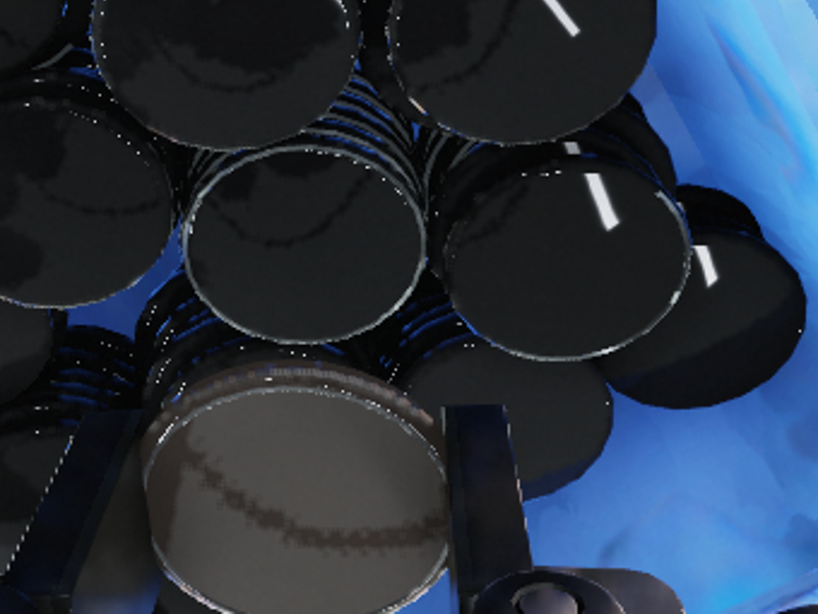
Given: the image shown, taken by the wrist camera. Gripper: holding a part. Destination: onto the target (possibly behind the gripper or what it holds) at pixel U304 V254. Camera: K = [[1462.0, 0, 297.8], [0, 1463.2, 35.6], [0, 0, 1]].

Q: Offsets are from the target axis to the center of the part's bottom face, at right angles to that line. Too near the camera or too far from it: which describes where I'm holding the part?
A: Too near the camera.
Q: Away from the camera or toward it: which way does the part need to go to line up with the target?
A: away
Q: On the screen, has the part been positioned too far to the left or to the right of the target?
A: It has been positioned too far to the left.
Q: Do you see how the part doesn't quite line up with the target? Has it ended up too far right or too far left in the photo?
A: It's ended up too far left.
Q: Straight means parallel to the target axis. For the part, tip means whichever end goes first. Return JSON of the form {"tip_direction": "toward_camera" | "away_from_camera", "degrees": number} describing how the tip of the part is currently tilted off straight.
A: {"tip_direction": "away_from_camera", "degrees": 2}
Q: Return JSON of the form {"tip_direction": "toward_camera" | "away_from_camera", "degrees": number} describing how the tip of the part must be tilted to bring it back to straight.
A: {"tip_direction": "toward_camera", "degrees": 2}
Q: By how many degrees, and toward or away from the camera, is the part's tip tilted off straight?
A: 2 degrees, away from the camera.
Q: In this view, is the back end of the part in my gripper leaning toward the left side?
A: Yes
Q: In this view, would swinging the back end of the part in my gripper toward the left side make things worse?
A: Yes
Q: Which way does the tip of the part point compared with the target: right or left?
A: Right
